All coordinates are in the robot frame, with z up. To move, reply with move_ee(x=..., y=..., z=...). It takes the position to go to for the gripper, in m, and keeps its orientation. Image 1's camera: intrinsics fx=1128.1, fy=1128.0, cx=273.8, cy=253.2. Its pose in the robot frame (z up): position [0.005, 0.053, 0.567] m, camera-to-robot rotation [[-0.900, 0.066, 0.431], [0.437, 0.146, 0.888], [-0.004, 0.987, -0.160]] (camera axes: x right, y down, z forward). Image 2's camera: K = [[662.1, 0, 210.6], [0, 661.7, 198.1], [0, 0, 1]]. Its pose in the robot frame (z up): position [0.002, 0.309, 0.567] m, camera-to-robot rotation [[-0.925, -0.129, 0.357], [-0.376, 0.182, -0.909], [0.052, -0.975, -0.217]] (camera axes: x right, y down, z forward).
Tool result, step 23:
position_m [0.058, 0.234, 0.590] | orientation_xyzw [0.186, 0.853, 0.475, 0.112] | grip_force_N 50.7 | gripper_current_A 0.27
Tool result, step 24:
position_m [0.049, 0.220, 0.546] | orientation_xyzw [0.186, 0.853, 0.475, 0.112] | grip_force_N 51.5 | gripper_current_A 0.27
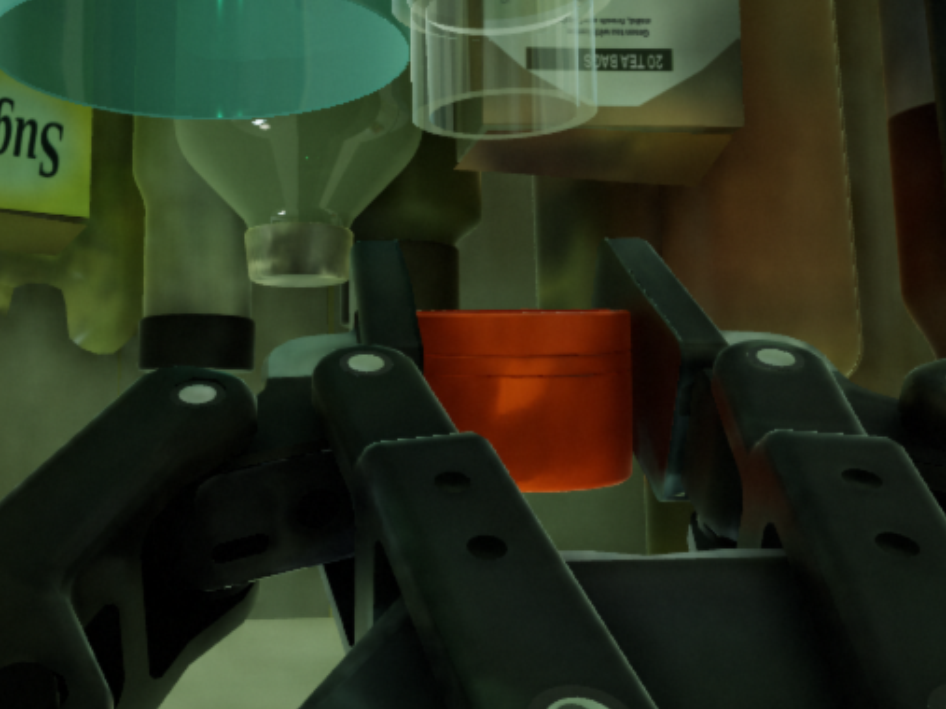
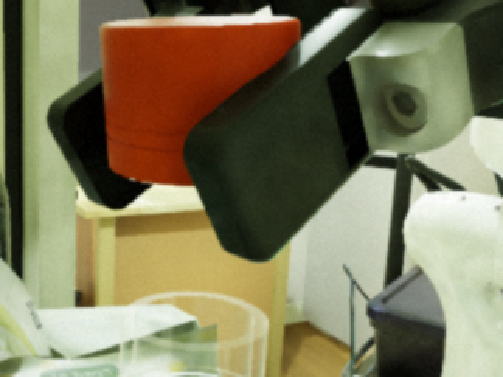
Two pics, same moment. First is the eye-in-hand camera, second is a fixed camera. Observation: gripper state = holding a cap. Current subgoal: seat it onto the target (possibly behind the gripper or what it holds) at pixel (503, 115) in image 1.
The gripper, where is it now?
[0.049, 0.220, 0.546]

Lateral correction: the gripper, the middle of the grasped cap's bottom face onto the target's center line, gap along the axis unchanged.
move_ee(x=0.049, y=0.220, z=0.546)

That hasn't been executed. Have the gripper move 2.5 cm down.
move_ee(x=0.049, y=0.220, z=0.521)
